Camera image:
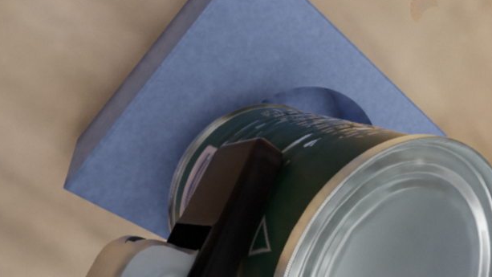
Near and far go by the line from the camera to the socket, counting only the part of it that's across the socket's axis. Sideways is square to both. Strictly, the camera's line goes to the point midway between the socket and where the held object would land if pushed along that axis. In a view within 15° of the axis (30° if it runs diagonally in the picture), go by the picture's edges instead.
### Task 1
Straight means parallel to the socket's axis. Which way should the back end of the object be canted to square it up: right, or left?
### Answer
It should be canted left.

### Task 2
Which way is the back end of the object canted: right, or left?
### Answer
It's canted right.

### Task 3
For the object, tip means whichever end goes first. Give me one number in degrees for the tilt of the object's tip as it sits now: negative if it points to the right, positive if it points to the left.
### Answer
+11°

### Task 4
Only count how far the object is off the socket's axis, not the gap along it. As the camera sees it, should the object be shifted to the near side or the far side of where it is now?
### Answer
the far side

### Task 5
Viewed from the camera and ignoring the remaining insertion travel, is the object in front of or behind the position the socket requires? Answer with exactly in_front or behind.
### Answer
in_front

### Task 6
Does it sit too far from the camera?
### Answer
No.

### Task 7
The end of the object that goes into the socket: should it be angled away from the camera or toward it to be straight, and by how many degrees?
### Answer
Toward the camera, 2°

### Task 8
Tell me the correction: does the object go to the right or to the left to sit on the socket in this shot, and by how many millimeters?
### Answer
To the right, 17.5 millimeters

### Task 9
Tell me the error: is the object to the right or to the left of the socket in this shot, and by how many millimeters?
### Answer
To the left, 17.5 millimeters

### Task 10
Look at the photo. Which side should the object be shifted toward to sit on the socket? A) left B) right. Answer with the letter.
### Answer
B
